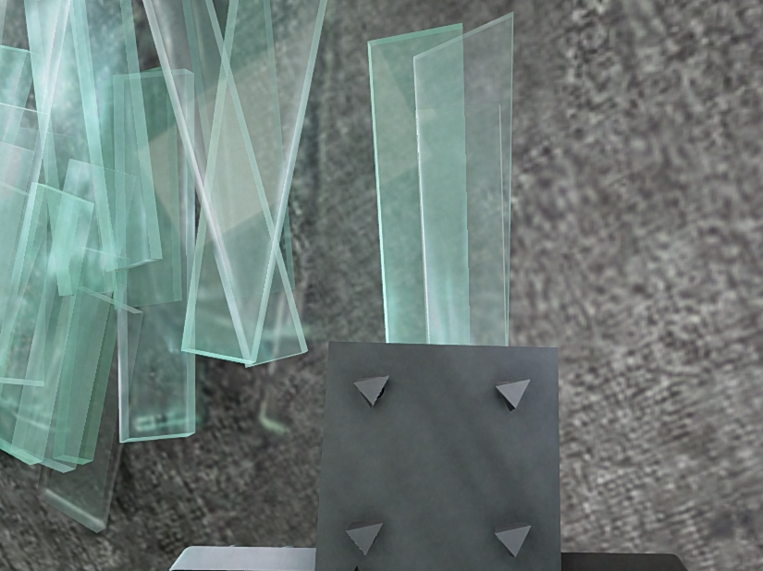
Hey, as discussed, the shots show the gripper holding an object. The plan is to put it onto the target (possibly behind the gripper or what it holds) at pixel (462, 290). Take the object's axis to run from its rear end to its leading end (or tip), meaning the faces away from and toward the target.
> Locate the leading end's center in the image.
(428, 274)
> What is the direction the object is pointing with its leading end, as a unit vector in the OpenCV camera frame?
[0.16, -0.13, 0.98]
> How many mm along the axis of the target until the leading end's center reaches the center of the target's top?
Unclear from nearly end-on: roughly 0 to 16 mm. A side view would settle it.
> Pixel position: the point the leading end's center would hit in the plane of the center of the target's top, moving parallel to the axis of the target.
(435, 273)
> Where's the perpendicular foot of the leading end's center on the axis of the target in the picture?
(457, 292)
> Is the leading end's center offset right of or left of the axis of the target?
left
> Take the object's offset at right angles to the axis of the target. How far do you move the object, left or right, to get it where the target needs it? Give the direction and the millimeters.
7.9 mm right
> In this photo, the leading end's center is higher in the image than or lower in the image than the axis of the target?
higher
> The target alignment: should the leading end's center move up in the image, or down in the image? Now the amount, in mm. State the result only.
down, 4.6 mm
